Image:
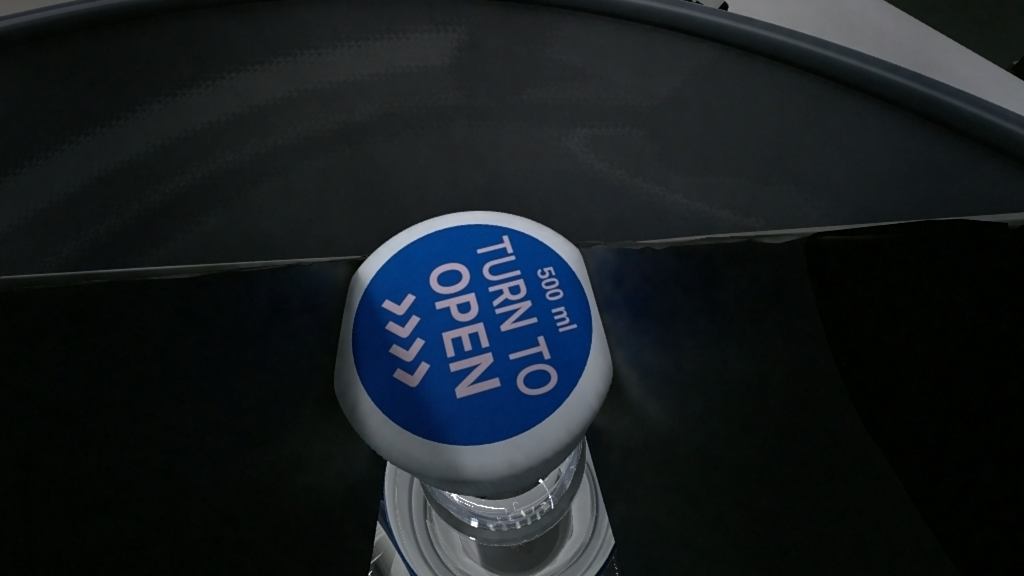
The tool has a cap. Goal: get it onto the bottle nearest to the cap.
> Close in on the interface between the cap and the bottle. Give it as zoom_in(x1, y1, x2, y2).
zoom_in(260, 156, 680, 576)
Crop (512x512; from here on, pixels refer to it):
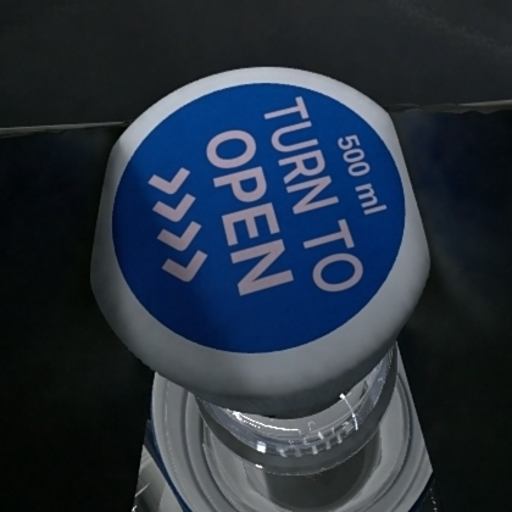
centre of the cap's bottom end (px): (272, 260)
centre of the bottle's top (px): (287, 322)
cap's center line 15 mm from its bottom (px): (260, 207)
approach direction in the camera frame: [0.02, 0.52, 0.85]
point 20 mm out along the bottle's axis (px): (275, 268)
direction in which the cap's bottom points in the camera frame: [0.01, 0.48, 0.88]
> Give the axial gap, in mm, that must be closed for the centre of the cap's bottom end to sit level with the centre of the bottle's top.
Hard to tell from nearly end-on: about 9 to 20 mm. A side view would settle it.
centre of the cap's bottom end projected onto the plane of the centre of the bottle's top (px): (278, 288)
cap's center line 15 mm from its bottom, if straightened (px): (259, 200)
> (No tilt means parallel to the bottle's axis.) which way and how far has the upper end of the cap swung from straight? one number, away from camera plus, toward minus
-2.7°
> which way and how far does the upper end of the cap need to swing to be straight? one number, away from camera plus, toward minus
+2.7°
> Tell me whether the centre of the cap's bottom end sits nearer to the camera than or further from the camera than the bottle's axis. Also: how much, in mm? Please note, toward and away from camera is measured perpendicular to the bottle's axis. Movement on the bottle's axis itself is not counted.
further, 5 mm
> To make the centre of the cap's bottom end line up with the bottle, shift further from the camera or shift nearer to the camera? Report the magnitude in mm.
nearer, 5 mm
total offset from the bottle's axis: 5 mm
